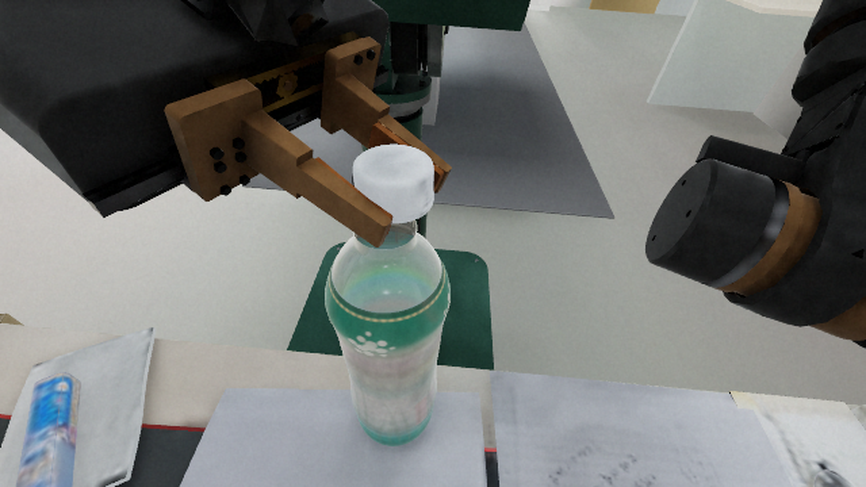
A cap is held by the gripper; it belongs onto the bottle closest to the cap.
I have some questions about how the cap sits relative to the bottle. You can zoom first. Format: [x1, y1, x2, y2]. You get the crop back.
[320, 120, 490, 290]
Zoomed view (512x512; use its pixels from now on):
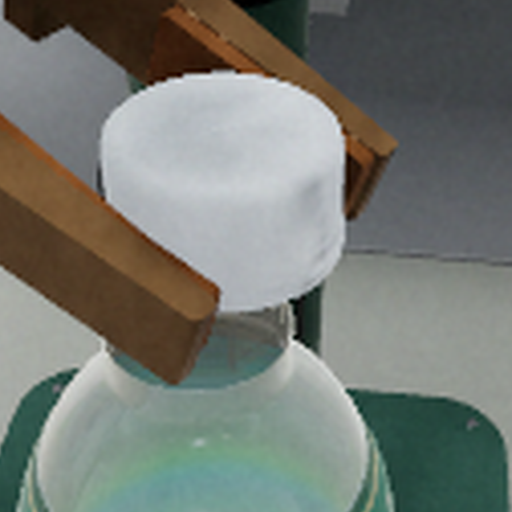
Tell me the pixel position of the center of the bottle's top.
[195, 275]
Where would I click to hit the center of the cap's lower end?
[227, 237]
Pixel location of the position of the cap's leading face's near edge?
[232, 315]
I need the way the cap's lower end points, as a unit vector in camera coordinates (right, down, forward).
[-0.04, 0.71, 0.70]
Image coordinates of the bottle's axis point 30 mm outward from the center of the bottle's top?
[183, 70]
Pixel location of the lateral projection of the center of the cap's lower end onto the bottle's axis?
[193, 238]
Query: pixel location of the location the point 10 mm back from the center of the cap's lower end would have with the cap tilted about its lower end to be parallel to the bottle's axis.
[225, 172]
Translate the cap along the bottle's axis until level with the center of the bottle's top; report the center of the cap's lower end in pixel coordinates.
[228, 274]
